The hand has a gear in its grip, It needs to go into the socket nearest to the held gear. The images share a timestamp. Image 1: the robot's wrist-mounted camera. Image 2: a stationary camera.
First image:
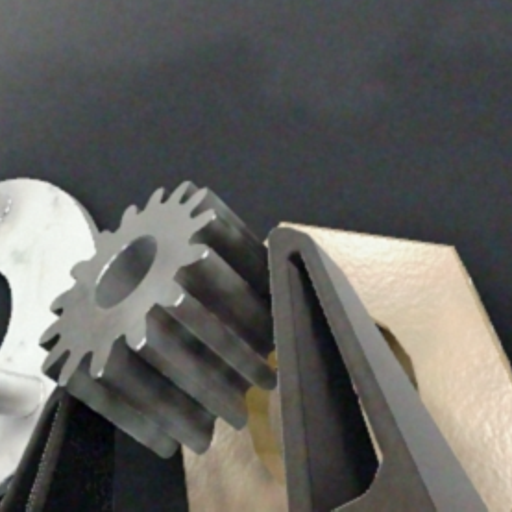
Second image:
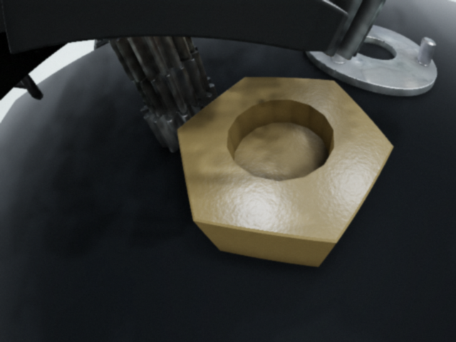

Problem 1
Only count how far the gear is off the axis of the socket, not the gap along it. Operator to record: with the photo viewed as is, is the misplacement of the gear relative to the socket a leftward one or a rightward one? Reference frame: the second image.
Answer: Rightward
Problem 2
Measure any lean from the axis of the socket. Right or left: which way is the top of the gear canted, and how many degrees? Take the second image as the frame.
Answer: Right, 25 degrees
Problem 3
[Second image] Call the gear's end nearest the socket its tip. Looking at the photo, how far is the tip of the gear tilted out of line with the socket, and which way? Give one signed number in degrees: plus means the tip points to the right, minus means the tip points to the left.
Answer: -25°
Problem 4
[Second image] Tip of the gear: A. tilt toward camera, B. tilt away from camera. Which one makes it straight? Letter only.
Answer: B
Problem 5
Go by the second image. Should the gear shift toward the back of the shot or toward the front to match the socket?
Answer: Toward the front
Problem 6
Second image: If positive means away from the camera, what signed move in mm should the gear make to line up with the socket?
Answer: -6.4 mm
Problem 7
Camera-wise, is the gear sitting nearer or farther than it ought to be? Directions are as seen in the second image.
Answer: farther
